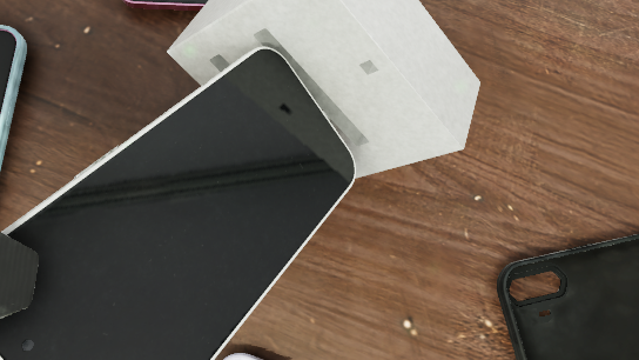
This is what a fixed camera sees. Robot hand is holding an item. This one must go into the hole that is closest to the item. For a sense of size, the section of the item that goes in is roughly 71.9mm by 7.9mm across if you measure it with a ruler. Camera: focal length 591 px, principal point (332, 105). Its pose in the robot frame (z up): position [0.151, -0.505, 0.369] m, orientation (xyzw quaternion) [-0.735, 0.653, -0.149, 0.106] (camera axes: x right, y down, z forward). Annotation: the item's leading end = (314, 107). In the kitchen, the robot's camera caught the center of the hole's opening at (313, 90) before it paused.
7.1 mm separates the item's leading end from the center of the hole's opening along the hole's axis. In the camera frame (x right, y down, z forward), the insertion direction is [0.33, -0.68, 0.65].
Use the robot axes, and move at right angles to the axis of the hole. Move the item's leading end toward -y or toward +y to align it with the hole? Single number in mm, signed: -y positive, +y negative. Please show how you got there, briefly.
Move to the right ≈ -3.5 mm, along [-0.32, -0.94, -0.12]
Move away from the viewer ≈ -1.8 mm, along [-0.29, 0.22, -0.93]
y: -3.5 × -0.94 + -1.8 × 0.22 = 2.9 mm
So: -2.9

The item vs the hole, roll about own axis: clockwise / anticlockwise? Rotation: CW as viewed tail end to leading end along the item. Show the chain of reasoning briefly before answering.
Across its leading end, its midline runs from (276, 53) to (350, 160)
Matched to the hole, that would run from (278, 51) to (347, 161)
So it's rolled about 4° anticlockwise
So: anticlockwise

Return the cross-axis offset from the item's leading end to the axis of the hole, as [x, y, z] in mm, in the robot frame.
[1.6, 2.9, 2.1]

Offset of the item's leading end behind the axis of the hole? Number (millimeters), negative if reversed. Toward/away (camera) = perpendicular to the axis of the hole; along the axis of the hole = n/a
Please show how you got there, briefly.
Leading end at (314, 107), hole at (313, 90)
Gap along the axis ≈ 7.1 mm
Pushed straight in, it lands at (319, 96)
Its miss has a component of 2.6 px away from the viewer
Scale that way ≈ 1.49 px/mm
Offset = 2.6 / 1.49 = 1.7 mm
So: 1.7

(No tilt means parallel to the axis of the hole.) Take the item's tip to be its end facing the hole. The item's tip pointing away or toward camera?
away

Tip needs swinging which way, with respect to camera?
Toward the camera.

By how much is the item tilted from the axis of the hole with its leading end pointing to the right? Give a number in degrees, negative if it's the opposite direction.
14

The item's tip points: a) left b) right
b

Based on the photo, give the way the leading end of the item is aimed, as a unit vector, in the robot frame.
[0.77, -0.46, -0.45]
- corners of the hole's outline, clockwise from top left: (252, 34), (265, 27), (370, 142), (356, 146)
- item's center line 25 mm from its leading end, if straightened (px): (293, 149)
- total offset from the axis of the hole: 3.9 mm
